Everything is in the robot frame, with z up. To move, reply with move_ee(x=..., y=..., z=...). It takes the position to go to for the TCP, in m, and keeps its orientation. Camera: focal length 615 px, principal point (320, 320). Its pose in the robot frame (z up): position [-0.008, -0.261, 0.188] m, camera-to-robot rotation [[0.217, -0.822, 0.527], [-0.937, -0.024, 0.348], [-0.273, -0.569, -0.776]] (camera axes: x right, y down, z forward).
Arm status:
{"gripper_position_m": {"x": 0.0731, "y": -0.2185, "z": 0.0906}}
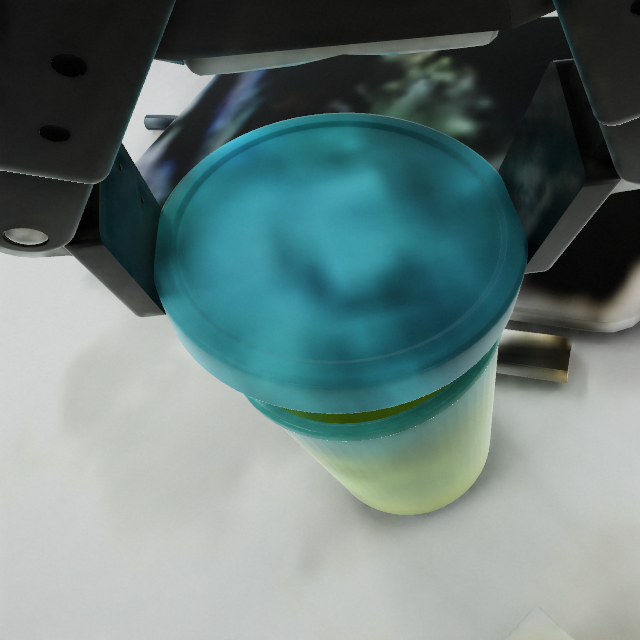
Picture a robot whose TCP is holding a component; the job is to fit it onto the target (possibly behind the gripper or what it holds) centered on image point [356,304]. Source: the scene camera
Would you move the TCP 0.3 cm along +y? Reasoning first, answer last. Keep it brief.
Now at {"x": 0.0731, "y": -0.2185, "z": 0.0906}
Move by {"x": 0.0000, "y": 0.0030, "z": 0.0000}
x: 0.0731 + 0.0000 = 0.0731
y: -0.2185 + 0.0030 = -0.2155
z: 0.0906 + 0.0000 = 0.0906
=> move_ee(x=0.0731, y=-0.2155, z=0.0906)
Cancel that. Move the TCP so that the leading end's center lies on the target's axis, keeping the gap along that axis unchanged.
move_ee(x=0.0756, y=-0.2173, z=0.0906)
